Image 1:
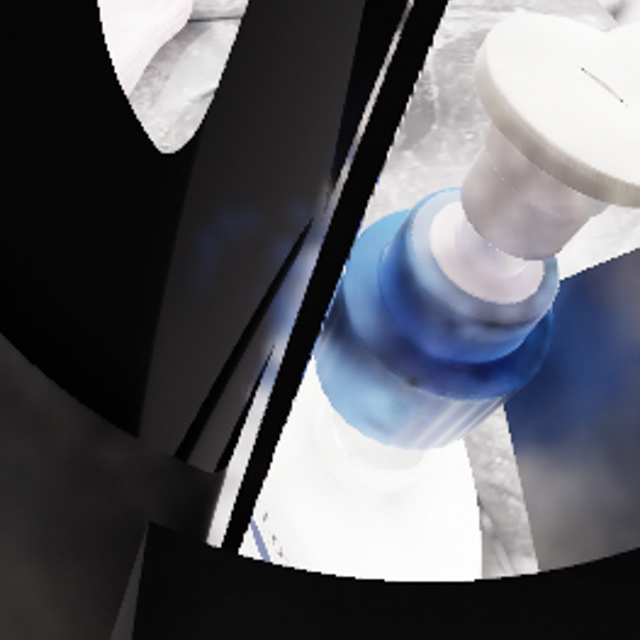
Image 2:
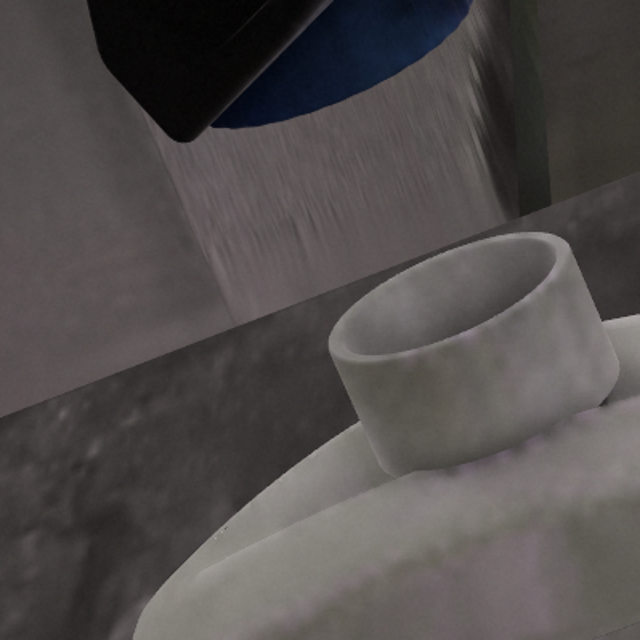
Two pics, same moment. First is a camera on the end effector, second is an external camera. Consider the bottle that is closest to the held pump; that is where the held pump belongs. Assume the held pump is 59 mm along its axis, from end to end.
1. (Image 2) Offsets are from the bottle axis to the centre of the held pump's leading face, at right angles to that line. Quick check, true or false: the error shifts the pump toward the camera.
True
